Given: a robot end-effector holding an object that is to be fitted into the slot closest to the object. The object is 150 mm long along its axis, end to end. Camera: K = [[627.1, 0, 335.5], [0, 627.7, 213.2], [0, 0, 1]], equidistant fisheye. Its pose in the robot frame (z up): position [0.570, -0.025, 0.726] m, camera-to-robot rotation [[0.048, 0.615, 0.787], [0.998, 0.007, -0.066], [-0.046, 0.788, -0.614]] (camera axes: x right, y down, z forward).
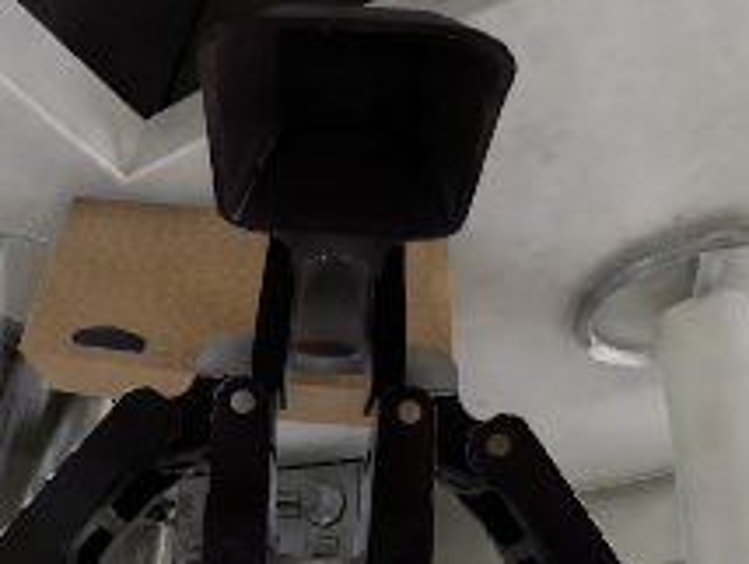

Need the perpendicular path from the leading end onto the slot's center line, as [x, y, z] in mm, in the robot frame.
[0.1, 1.0, 0.1]
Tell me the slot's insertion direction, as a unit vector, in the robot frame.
[0.99, -0.10, 0.00]
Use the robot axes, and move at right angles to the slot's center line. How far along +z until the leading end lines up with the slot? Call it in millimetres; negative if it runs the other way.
0
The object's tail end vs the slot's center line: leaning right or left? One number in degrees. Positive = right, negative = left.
-0.1
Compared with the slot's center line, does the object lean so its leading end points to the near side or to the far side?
Far side
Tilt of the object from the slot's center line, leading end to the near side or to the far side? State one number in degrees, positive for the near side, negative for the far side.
-8.0
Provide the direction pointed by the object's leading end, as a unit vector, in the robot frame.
[0.99, -0.09, -0.14]
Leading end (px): (322, 353)
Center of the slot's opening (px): (324, 360)
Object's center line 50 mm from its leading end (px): (326, 297)
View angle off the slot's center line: 24.4°
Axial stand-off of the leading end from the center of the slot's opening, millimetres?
Hard to tell from this far: about 3 to 25 mm. A closer look would help.
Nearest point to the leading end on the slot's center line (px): (325, 354)
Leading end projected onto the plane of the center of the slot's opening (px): (321, 360)
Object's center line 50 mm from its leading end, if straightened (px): (329, 274)
